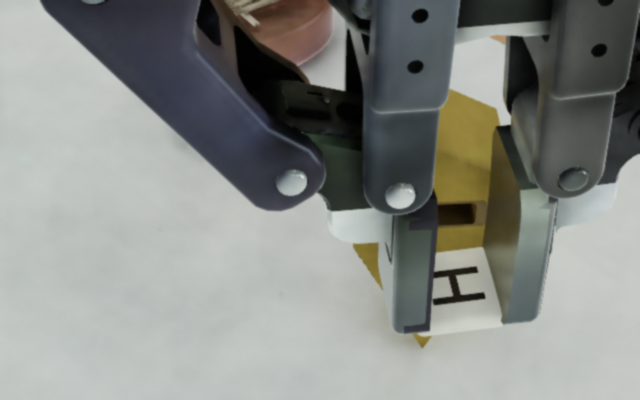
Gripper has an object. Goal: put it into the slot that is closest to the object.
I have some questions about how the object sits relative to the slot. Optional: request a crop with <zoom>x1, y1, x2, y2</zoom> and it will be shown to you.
<zoom>330, 110, 590, 370</zoom>
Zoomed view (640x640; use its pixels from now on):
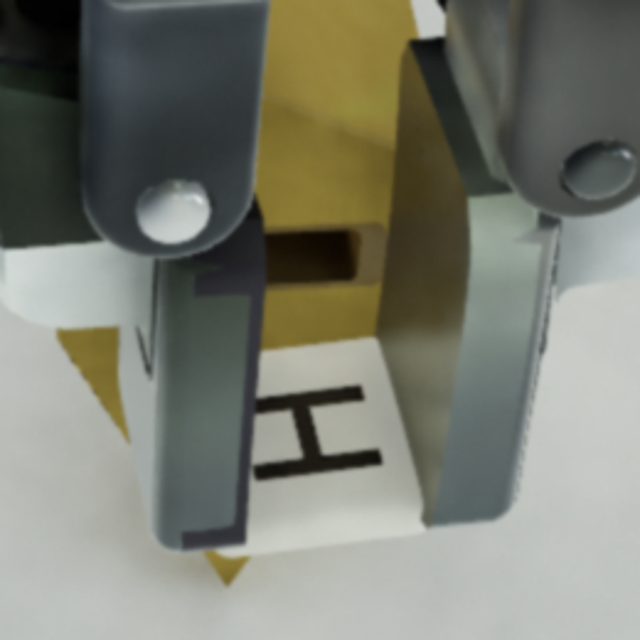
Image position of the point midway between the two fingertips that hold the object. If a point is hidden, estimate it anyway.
(311, 469)
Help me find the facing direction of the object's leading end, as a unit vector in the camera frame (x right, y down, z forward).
[-0.11, -0.73, 0.67]
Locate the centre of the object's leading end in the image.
(281, 360)
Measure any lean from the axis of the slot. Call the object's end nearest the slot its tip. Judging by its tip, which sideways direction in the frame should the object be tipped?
Right
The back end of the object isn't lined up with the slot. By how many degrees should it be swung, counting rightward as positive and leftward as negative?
-4°
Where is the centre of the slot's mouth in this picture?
(248, 259)
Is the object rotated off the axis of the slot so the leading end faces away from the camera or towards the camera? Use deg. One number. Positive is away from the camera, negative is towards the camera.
-4
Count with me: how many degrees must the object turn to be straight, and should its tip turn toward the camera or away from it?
4 degrees, away from the camera.
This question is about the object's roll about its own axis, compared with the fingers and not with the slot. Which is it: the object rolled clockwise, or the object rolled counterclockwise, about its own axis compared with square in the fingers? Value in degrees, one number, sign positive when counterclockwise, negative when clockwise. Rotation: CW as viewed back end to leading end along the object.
2
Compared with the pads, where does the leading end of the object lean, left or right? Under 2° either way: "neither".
neither
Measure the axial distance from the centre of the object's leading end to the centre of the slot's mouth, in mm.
16
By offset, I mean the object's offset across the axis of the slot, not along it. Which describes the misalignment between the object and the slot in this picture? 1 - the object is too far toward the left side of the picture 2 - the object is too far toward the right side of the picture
2
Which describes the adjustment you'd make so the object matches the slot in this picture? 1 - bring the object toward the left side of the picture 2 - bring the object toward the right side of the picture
1
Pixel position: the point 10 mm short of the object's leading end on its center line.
(304, 449)
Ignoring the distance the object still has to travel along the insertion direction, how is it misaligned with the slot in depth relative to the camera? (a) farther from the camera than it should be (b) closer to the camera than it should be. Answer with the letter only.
b
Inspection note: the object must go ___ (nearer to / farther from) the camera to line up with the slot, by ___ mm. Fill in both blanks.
Farther from, 3 mm
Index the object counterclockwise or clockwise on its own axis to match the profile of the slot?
Clockwise
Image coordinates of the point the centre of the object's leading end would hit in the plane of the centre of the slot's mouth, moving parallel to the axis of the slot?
(261, 233)
